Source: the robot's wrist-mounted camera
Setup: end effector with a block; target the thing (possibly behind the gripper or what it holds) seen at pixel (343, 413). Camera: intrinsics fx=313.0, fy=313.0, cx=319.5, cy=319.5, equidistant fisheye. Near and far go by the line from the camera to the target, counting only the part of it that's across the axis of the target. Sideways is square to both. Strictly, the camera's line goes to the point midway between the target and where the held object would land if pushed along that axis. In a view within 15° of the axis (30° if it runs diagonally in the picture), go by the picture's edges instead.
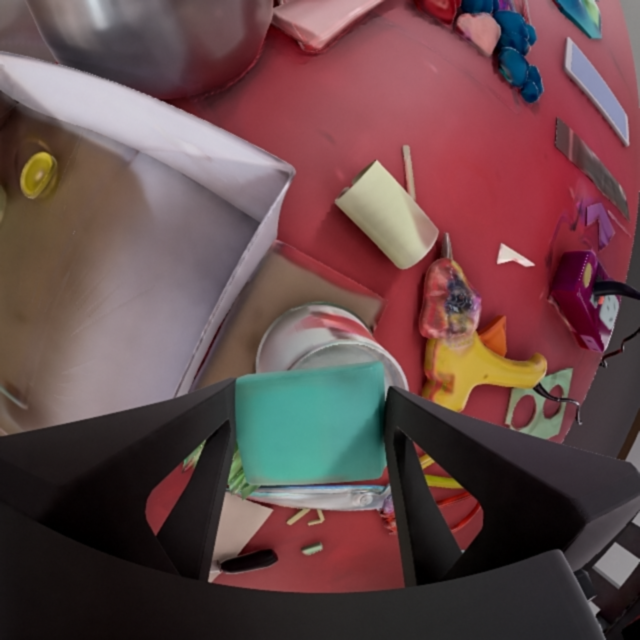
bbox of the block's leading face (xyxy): [240, 359, 387, 477]
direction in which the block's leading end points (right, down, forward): [-0.03, -0.10, 0.99]
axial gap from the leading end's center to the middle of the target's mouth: 6.8 mm
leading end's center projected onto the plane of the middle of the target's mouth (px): (314, 416)

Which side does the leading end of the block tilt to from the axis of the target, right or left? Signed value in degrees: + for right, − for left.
8.1

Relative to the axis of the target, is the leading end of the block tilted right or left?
right

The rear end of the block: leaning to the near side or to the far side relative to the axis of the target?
near side

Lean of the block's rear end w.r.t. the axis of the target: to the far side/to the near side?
near side
